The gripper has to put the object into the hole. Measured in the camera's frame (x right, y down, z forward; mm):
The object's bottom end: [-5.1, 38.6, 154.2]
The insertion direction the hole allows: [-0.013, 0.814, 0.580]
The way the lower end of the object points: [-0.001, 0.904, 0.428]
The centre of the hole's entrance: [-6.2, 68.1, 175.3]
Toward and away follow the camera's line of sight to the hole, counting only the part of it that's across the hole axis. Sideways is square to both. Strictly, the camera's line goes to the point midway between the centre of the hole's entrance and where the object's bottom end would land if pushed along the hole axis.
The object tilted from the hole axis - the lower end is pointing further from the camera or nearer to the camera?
nearer
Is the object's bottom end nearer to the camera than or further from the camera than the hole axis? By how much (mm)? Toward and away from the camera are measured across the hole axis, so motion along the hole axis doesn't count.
nearer, 0.1 mm
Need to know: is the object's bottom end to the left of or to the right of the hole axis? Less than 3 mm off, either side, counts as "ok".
ok
